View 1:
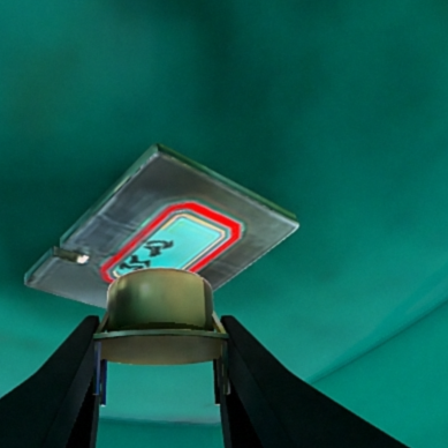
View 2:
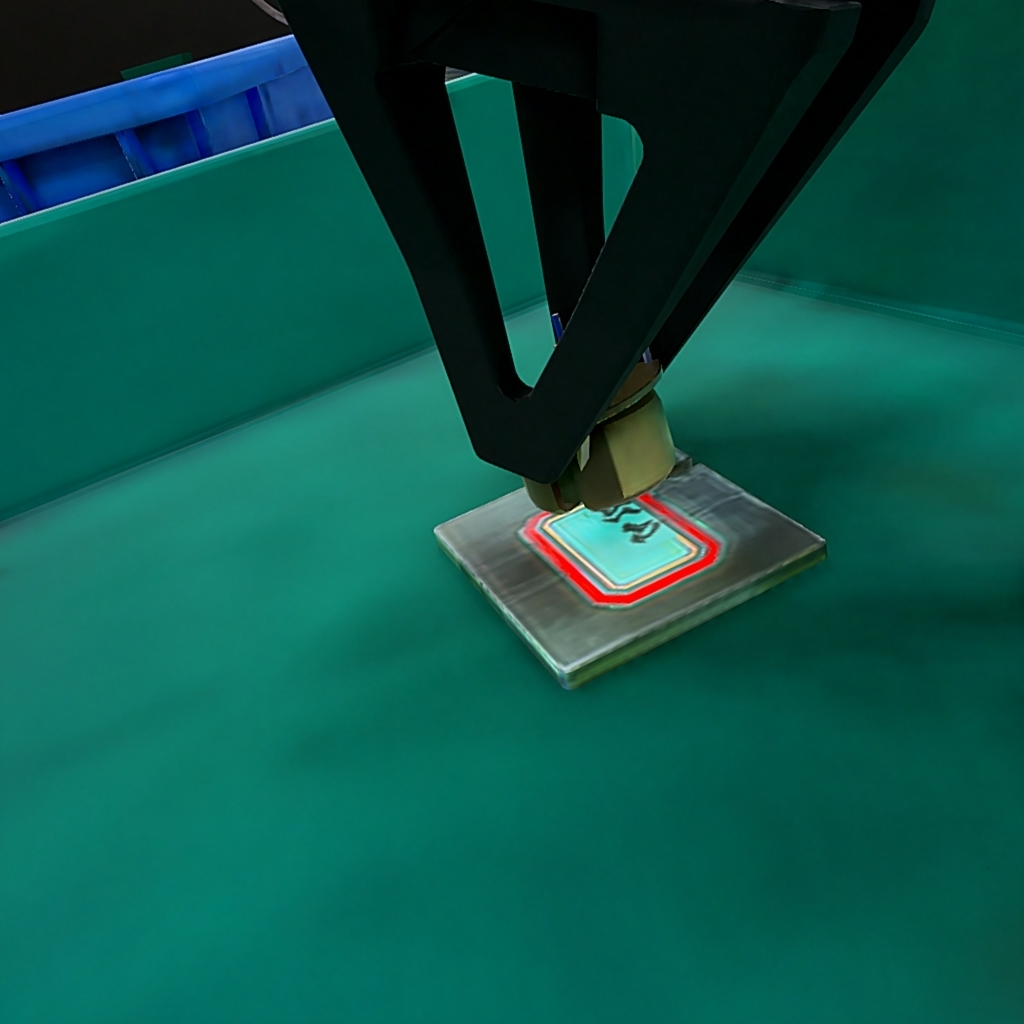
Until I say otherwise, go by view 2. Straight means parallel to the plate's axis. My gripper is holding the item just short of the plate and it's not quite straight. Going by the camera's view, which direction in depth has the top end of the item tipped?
Away from the camera
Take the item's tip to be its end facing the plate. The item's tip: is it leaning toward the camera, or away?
toward
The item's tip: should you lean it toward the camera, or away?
away
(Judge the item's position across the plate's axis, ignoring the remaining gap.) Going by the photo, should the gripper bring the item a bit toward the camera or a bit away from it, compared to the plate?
A bit toward the camera, 1.0 mm.
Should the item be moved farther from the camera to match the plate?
No
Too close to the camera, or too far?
Too far.
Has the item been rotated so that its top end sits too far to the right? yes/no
no
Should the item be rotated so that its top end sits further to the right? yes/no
yes
